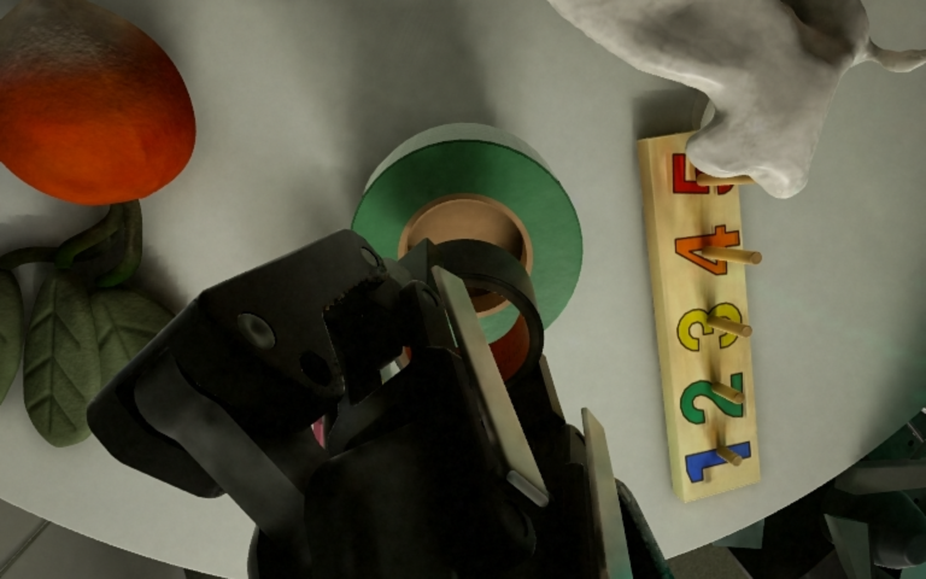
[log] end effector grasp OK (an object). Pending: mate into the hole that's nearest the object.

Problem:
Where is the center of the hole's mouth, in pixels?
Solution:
(465, 259)

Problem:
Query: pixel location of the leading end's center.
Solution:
(465, 301)

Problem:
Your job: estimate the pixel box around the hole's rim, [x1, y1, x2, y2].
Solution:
[404, 199, 526, 313]

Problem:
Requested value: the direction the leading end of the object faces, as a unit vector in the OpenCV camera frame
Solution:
[-0.01, -0.48, 0.88]

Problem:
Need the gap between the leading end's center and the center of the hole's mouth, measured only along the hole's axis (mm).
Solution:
31.7 mm

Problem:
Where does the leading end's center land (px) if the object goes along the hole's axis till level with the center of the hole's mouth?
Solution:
(464, 266)

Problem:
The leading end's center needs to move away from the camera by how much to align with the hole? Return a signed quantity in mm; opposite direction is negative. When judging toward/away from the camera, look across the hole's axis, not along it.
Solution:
-2.9

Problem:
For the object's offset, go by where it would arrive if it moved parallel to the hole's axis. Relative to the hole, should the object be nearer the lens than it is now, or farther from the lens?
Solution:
Nearer

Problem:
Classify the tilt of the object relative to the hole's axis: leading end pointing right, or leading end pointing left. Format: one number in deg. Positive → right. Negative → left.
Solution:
0

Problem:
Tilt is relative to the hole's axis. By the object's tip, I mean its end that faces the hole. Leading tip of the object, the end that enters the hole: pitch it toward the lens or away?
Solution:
Away

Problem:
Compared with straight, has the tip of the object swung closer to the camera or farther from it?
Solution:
closer
